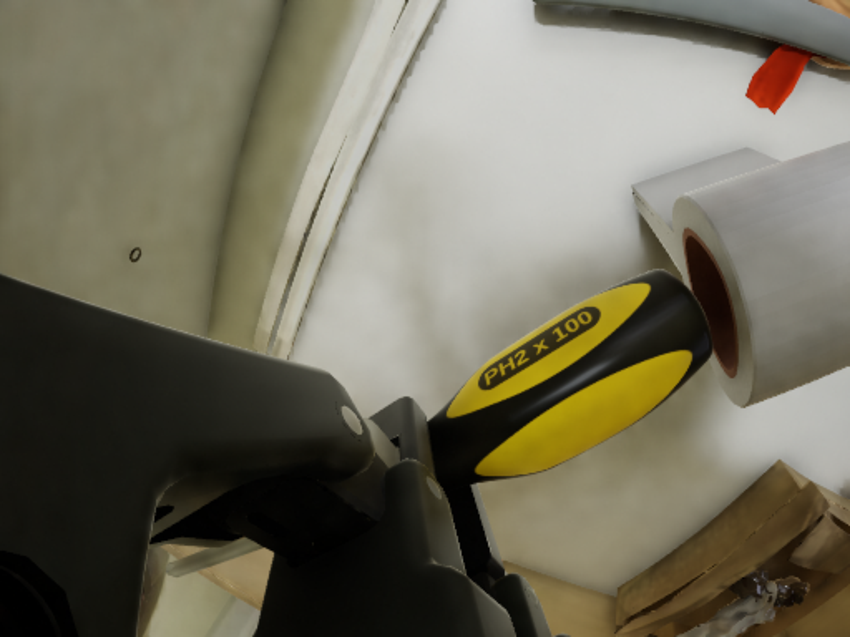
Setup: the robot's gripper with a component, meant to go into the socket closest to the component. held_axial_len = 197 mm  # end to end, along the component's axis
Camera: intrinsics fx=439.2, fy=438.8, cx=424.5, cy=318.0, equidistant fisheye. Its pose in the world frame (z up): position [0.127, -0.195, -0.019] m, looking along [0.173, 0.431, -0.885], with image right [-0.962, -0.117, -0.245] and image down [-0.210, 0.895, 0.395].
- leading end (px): (692, 306)
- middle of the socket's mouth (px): (710, 302)
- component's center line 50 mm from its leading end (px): (504, 422)
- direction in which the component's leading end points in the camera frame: [0.81, -0.52, -0.25]
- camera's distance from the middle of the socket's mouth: 11.2 cm
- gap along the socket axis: 6 mm
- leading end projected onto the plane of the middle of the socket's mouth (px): (717, 298)
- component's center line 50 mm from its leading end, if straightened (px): (487, 370)
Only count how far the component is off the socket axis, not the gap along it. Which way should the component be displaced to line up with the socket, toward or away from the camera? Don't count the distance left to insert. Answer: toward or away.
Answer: away
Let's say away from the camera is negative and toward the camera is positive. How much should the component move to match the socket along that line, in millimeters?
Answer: -8 mm
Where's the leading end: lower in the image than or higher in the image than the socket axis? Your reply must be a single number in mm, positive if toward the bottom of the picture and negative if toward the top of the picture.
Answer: 0
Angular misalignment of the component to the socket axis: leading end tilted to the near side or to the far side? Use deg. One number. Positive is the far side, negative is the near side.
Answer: 5
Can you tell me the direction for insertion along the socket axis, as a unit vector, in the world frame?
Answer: [-0.85, -0.53, 0.00]
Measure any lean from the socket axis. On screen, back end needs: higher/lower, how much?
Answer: Higher, 15°
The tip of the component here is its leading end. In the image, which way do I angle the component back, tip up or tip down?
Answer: Tip down
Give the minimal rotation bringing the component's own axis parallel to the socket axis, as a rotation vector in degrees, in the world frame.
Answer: [-6, 9, -11]
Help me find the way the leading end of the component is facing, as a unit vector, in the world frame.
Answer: [-0.72, -0.67, -0.19]
